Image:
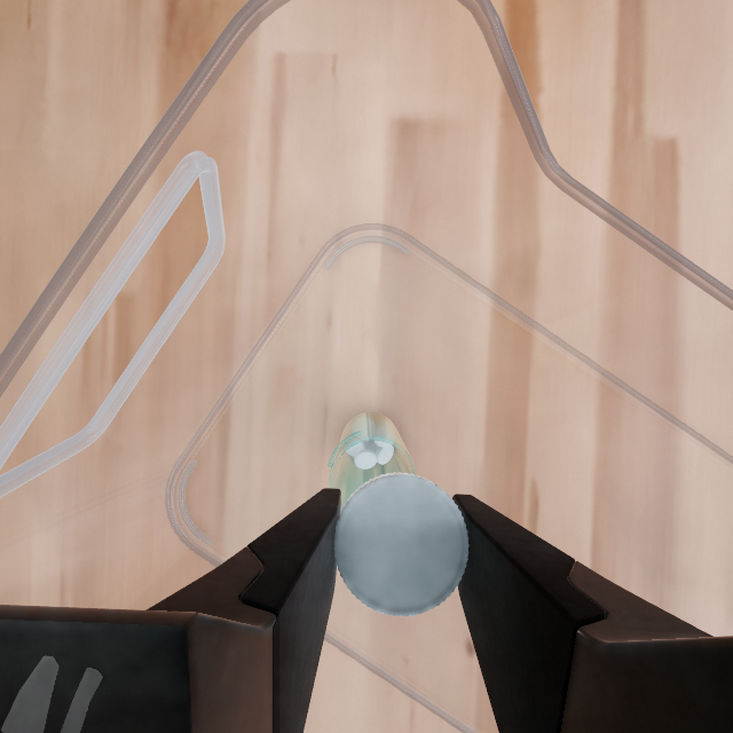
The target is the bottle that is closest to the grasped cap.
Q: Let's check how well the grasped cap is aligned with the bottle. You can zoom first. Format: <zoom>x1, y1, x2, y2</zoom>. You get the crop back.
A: <zoom>230, 400, 520, 690</zoom>
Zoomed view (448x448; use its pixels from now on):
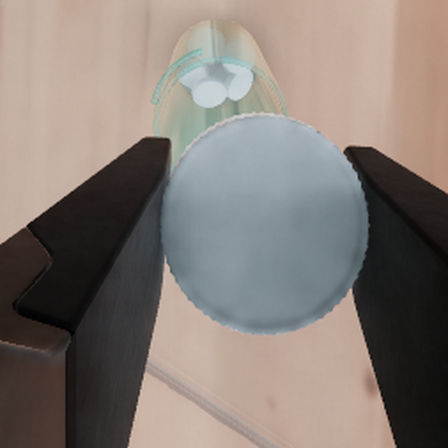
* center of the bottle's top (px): [221, 126]
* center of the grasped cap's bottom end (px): [260, 213]
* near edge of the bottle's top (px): [212, 57]
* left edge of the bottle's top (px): [153, 135]
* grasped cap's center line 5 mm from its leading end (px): [264, 220]
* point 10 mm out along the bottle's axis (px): [222, 143]
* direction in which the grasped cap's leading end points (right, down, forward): [-0.01, 0.18, 0.98]

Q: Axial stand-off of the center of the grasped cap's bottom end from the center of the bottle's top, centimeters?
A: Unclear from nearly end-on: roughly 1.60 to 2.90 cm. A look from the side would settle it.
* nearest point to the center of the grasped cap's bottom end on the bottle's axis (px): [224, 172]
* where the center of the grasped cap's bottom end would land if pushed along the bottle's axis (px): [250, 158]

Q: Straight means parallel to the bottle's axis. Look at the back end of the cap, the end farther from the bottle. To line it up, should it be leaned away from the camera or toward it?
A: Away

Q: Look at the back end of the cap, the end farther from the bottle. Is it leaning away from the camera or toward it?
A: Toward it

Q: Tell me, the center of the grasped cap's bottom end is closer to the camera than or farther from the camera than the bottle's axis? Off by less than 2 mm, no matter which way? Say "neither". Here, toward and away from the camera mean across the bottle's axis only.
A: farther
